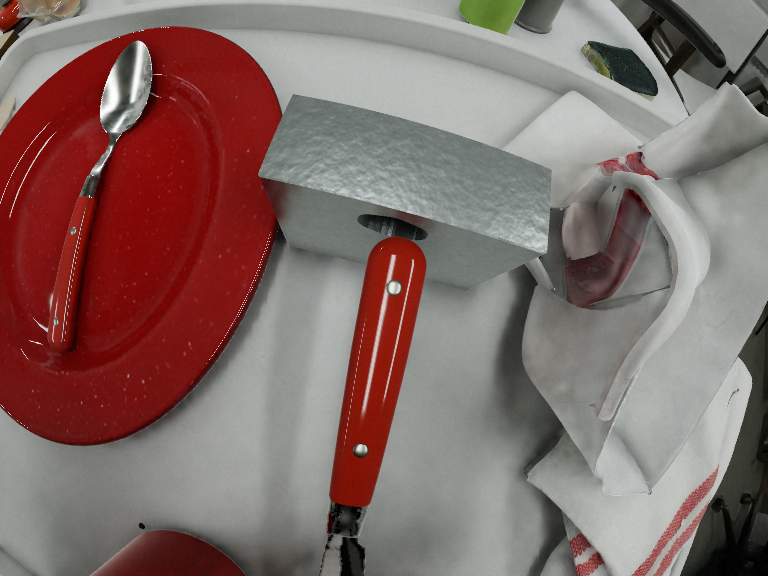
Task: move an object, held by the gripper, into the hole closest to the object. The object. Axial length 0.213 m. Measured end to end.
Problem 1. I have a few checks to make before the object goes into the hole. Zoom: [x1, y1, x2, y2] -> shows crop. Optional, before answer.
[250, 160, 550, 460]
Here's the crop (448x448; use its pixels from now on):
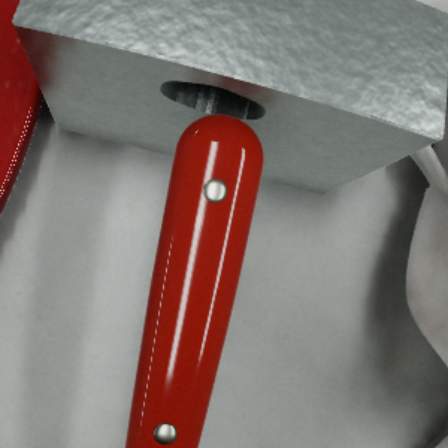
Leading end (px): (227, 115)
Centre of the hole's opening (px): (212, 101)
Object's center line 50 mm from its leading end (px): (180, 349)
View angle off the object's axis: 75 degrees
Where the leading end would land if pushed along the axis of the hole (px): (230, 105)
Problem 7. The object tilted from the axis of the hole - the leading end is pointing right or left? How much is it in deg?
Left, 2 degrees
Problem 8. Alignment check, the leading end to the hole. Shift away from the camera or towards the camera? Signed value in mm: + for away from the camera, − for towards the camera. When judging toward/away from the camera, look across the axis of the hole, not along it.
0.0
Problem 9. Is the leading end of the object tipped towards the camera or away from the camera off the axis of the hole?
Towards
